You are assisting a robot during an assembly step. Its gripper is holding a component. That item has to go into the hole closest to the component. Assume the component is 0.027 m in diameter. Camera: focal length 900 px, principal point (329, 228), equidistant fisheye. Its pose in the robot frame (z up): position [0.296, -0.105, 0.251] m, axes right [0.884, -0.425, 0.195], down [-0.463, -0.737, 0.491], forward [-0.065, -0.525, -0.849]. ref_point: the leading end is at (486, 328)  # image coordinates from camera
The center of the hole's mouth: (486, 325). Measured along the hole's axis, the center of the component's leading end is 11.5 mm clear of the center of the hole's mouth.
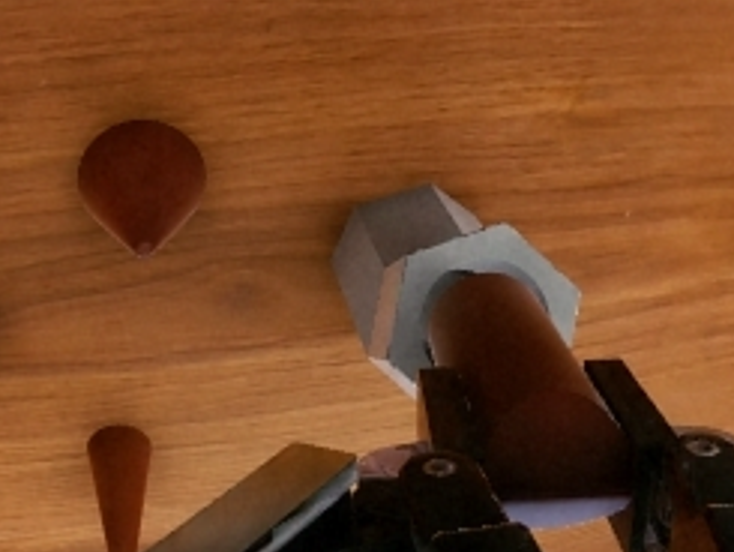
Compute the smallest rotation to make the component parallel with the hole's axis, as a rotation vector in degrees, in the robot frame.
[-17, 12, -5]

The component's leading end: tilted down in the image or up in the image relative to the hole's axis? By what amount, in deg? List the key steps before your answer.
Leading end at (486, 328)
50 mm back along its center line: (529, 426)
If it were straight, that would be at (550, 322)
The difference has a component of 104.1 px down in the image
At about 5.67 px/mm, that's 104.1 / 5.67 = 18.4 mm
Its rear end leans asin(18.4 / 50) = 22° that way, so its leading end points up in the image
Final answer: Up, 22°

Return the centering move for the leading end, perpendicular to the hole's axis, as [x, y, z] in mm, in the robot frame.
[2.8, -0.7, -0.1]

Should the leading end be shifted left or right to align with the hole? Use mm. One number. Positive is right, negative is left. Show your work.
Leading end at (486, 328), hole at (486, 325)
Gap along the axis ≈ 11.5 mm
Pushed straight in, it lands at (475, 328)
Its miss has a component of 10.9 px left
Scale that way ≈ 4.02 px/mm
Offset = 10.9 / 4.02 = 2.7 mm
Final answer: 2.7

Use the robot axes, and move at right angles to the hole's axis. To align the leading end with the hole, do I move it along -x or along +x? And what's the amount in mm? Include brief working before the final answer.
Move right ≈ 2.7 mm, along [0.88, -0.46, 0.15]
Move down in the image ≈ -0.8 mm, along [-0.45, -0.67, 0.59]
x: 2.7 × 0.88 + -0.8 × -0.45 = 2.7 mm
Final answer: +x, 2.7 mm

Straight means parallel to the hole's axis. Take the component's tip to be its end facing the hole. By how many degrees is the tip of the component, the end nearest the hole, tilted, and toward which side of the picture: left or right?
3° to the right

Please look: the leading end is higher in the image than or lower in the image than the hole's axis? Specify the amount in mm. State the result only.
Lower, 0.8 mm
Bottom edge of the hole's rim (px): (486, 392)
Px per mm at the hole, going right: 4.0
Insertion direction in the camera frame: [-0.05, 0.13, 0.99]
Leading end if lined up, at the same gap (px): (497, 324)
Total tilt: 22°
